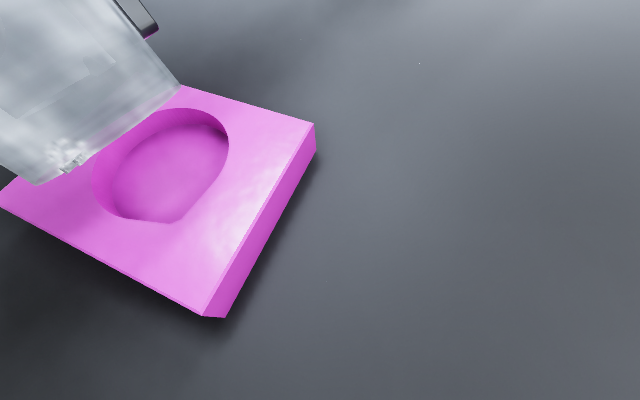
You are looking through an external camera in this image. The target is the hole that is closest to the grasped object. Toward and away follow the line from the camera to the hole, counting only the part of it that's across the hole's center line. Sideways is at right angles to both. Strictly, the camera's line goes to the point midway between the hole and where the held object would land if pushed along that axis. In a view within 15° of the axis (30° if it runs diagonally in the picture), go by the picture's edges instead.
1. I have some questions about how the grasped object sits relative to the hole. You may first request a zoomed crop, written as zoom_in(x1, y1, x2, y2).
zoom_in(0, 0, 380, 380)
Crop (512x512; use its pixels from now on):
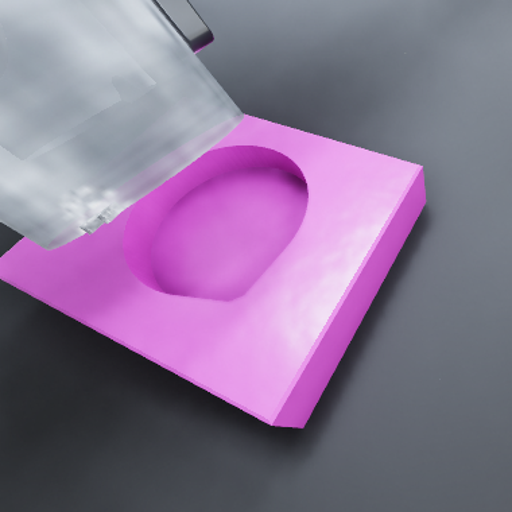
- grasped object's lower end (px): (150, 176)
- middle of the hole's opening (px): (218, 216)
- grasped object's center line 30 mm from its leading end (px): (18, 59)
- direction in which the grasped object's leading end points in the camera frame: [0.41, 0.66, 0.64]
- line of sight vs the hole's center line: 49°
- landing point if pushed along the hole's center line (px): (203, 223)
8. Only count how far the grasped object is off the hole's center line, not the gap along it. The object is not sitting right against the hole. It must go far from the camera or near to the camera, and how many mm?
Near to the camera, by 1 mm.
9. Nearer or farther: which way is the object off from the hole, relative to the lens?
Farther
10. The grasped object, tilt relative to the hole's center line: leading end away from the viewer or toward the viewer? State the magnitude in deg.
toward, 28°
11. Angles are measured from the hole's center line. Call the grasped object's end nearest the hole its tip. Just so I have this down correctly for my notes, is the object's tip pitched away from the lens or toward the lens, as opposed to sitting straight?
Toward
